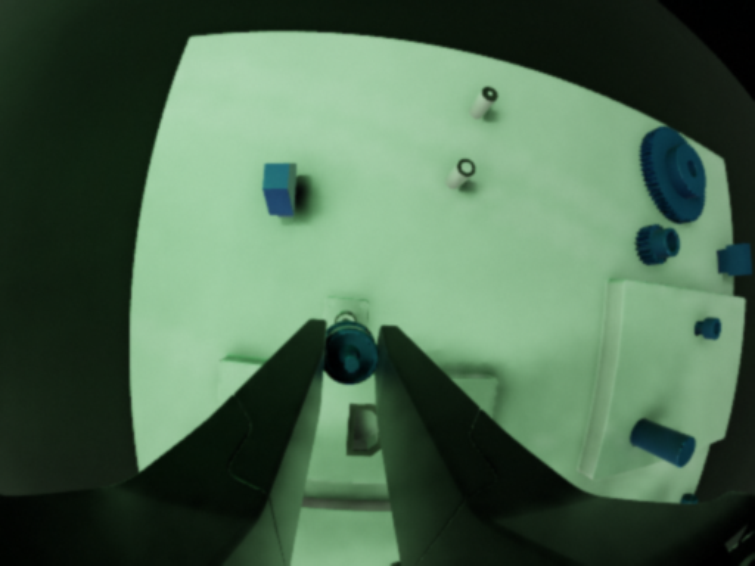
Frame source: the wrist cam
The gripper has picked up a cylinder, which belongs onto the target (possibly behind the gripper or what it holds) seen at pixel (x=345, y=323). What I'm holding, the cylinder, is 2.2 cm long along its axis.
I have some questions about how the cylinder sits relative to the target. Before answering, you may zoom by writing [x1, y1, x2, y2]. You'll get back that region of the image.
[270, 280, 420, 430]
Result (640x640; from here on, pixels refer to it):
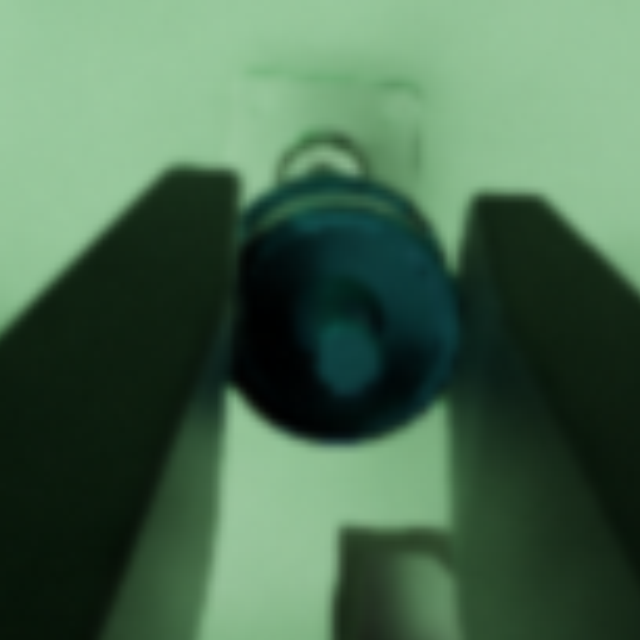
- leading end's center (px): (331, 282)
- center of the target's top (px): (322, 185)
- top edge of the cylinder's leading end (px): (331, 167)
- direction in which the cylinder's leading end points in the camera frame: [-0.12, 0.01, 0.99]
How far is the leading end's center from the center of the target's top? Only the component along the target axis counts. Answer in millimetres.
Hard to tell from nearly end-on: roughly 28 to 42 mm. A look from the side would help.
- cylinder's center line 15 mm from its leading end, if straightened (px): (334, 325)
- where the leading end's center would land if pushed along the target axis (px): (328, 222)
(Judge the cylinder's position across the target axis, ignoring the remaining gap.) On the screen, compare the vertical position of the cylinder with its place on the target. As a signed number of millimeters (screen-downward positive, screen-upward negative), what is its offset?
+3 mm
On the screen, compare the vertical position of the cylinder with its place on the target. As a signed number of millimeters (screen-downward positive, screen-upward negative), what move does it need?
-3 mm
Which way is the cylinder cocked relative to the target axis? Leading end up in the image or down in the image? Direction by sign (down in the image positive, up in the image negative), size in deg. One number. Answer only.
-1
